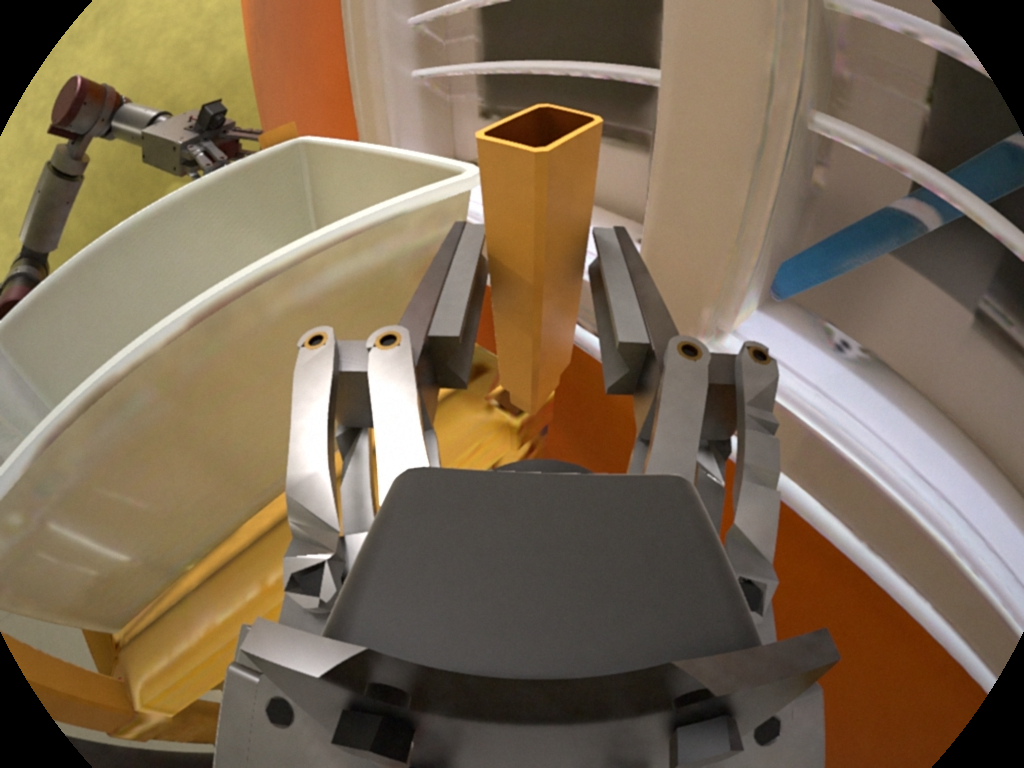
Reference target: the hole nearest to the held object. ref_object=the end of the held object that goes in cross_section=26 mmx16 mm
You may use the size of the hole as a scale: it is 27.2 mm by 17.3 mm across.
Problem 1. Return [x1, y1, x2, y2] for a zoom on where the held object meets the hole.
[360, 150, 690, 480]
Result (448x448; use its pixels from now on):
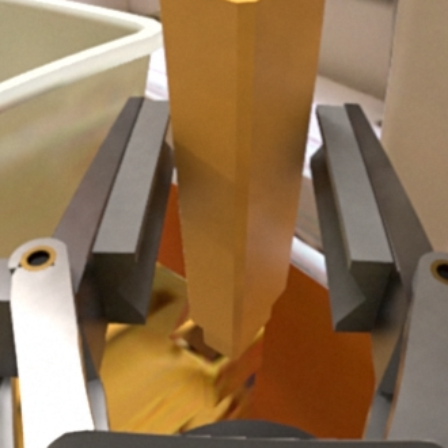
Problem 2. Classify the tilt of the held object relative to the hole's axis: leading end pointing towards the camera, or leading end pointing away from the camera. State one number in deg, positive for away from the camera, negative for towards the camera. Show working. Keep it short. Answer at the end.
Leading end at [237, 327]
50 mm back along its center line: [240, 247]
If it were straight, that would be at [239, 223]
The difference has a component of 21.2 px towards the camera
At about 1.85 px/mm, that's 21.2 / 1.85 = 11.5 mm
Its upper end leans asin(11.5 / 50) = 13° that way, so its leading end points away from the camera
So: 13
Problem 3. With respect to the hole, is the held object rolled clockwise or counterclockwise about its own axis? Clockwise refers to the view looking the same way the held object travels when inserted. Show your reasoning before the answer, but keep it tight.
Across its leading end, its midline runs from [220, 317] to [254, 338]
Matched to the hole, that would run from [222, 316] to [252, 339]
So it's rolled about 7° counterclockwise
So: Counterclockwise
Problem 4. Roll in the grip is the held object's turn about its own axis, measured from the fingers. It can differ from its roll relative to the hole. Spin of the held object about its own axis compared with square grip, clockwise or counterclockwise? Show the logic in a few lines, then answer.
Across its leading end, its midline runs from [220, 317] to [254, 338]
Square in the fingers, that would run from [217, 327] to [257, 328]
So it's rolled about 33° clockwise
So: Clockwise
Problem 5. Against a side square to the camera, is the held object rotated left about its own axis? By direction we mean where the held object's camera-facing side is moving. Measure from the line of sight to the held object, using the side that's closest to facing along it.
Yes
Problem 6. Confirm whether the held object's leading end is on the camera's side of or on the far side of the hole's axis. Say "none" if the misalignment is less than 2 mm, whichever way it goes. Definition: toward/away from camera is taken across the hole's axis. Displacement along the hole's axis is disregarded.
Camera's side
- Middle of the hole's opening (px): [216, 329]
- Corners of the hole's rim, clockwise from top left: [178, 336], [222, 302], [253, 321], [209, 358]
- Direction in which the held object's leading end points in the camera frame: [0.03, 0.52, 0.85]
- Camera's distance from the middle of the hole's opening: 22.1 cm
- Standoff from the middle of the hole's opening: 9.2 mm
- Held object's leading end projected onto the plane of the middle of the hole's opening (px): [237, 343]
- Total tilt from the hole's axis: 13°
